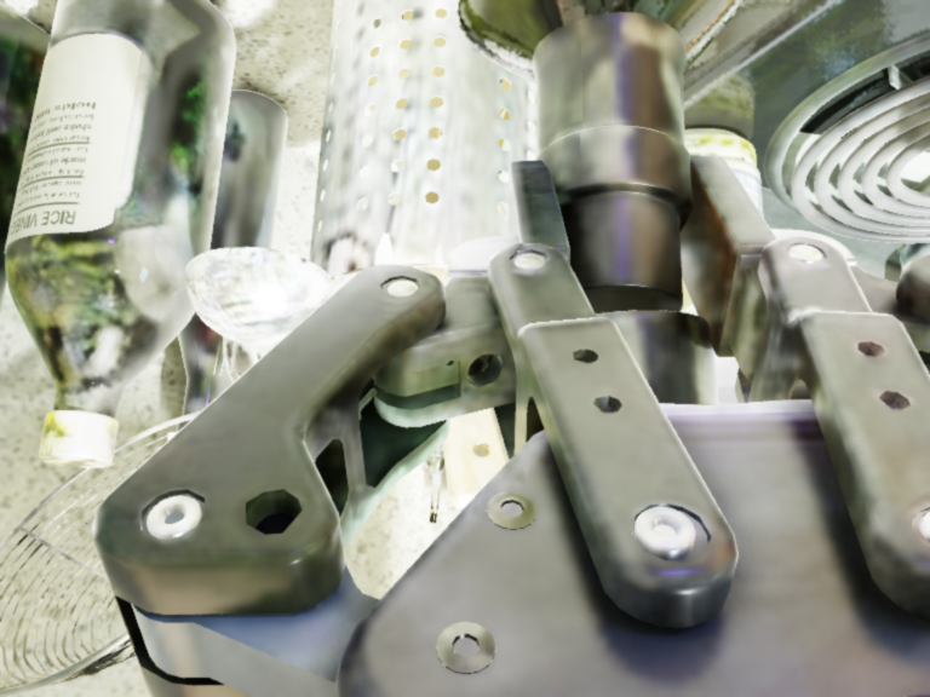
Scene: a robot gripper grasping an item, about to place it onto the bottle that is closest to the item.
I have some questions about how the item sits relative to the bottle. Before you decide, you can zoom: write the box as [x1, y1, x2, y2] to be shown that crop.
[500, 180, 760, 440]
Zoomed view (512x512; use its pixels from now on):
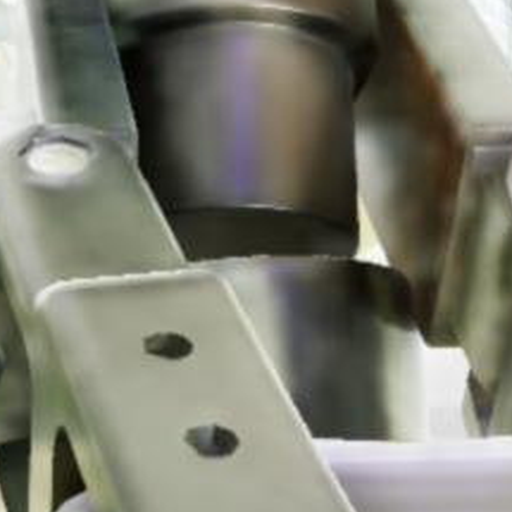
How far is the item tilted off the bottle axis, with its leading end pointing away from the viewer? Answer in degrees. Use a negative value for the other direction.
-7
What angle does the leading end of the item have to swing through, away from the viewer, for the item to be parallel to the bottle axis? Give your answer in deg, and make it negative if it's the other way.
7
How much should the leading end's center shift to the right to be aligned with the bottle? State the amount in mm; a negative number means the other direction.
-2
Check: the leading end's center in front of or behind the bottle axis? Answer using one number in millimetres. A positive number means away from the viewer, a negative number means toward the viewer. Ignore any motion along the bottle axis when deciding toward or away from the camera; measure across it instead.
0
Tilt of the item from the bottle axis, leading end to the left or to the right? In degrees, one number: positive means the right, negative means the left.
-2
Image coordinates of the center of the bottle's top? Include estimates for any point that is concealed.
(223, 257)
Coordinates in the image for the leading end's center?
(246, 292)
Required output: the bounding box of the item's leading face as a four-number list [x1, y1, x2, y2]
[84, 252, 415, 325]
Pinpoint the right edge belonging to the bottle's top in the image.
(362, 252)
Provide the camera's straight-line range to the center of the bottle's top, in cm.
16.1 cm
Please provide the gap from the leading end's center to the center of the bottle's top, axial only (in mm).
4
